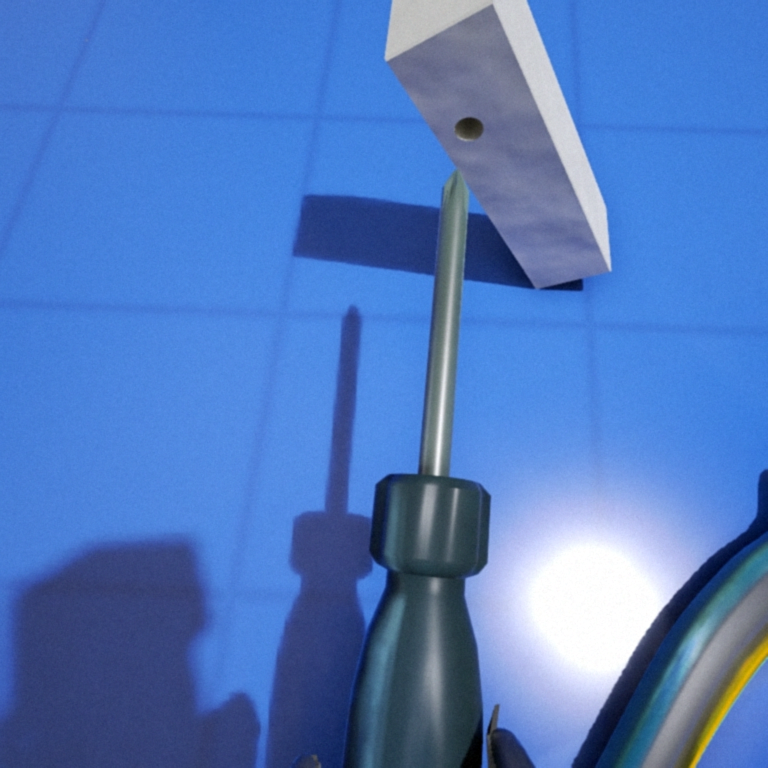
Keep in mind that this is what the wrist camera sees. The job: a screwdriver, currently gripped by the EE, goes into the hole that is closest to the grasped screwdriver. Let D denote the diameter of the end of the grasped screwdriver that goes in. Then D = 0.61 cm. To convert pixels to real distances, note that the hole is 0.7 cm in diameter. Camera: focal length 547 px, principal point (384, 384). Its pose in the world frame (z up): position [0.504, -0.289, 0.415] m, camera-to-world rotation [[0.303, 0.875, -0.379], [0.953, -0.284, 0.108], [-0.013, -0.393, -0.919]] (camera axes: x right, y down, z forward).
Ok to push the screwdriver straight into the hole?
Not yet. Tilt the screwdriver's rear end 8° toward the viewer, pivoting on its leading end. Move the screwdriver 2.3 mm to the right and 2.8 mm away from the viewer. Then guide it straight in.
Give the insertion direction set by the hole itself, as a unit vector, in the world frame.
[-0.92, 0.39, 0.00]
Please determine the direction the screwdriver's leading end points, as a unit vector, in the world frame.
[-0.91, 0.39, 0.14]
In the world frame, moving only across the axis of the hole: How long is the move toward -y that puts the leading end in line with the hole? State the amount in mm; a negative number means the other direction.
-2.3
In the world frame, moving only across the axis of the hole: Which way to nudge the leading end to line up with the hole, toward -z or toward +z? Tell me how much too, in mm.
-z, 2.7 mm
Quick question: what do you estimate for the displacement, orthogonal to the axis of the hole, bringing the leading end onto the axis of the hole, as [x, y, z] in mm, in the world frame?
[1.0, 2.3, -2.7]
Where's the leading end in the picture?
(457, 171)
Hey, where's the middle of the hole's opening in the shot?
(469, 129)
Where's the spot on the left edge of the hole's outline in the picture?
(454, 129)
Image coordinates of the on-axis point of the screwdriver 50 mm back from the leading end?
(440, 385)
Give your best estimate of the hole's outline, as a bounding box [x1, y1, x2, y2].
[454, 117, 483, 141]
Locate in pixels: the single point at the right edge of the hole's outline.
(483, 129)
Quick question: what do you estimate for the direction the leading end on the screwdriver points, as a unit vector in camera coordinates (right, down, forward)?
[0.10, -0.96, 0.26]
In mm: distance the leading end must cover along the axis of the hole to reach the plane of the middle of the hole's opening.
15.9 mm
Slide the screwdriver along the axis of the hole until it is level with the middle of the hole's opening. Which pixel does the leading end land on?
(459, 119)
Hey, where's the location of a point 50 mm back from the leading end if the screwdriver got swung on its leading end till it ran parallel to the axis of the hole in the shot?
(446, 373)
